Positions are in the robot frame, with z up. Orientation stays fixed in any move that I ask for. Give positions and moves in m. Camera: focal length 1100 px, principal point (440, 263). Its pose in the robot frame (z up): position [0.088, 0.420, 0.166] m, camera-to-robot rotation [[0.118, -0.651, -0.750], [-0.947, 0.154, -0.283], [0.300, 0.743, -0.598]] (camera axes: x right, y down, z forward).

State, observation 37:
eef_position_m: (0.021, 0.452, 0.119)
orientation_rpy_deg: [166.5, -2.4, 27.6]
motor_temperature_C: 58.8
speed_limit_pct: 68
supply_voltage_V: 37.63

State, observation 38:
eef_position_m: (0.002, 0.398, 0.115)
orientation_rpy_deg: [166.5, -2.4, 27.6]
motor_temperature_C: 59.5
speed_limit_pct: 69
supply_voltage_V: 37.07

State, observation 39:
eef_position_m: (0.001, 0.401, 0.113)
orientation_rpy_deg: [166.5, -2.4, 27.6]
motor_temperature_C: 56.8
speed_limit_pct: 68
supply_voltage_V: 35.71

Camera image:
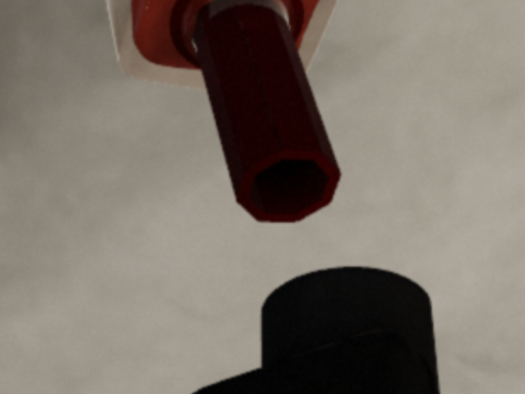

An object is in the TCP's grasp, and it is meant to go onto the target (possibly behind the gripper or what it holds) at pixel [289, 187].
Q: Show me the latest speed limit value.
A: 68%
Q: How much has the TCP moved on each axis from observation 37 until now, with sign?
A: (-0.020, -0.051, -0.006)
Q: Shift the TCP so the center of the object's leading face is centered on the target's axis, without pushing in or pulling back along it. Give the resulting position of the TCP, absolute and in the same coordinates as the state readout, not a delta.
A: (-0.007, 0.401, 0.113)
